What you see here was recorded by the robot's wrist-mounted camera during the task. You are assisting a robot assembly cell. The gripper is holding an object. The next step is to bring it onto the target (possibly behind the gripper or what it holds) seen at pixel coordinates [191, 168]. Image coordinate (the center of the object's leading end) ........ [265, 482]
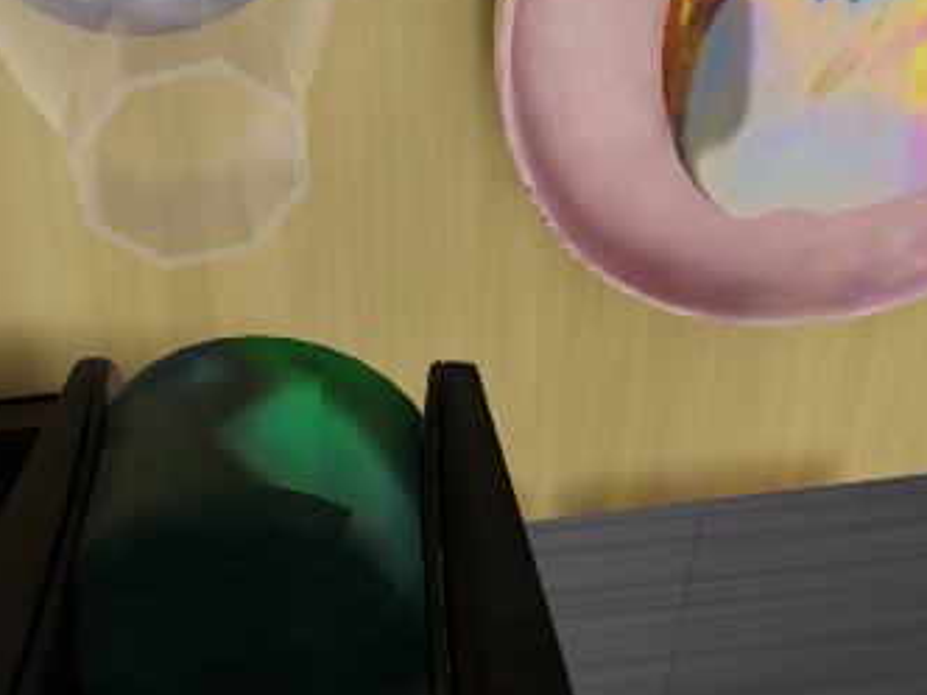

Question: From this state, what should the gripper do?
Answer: Swing the object's rear end 11° to the right and 4° further from the camera, pivoting on its leading end. Move the object 1.9 mm to the left and 17.5 mm nearer to the camera. Then guide it straight on.
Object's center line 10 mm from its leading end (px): [257, 569]
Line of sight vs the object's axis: 43°
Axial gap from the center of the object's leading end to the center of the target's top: 25.5 mm
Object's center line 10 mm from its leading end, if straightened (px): [281, 573]
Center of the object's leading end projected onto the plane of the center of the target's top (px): [232, 302]
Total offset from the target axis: 17.6 mm
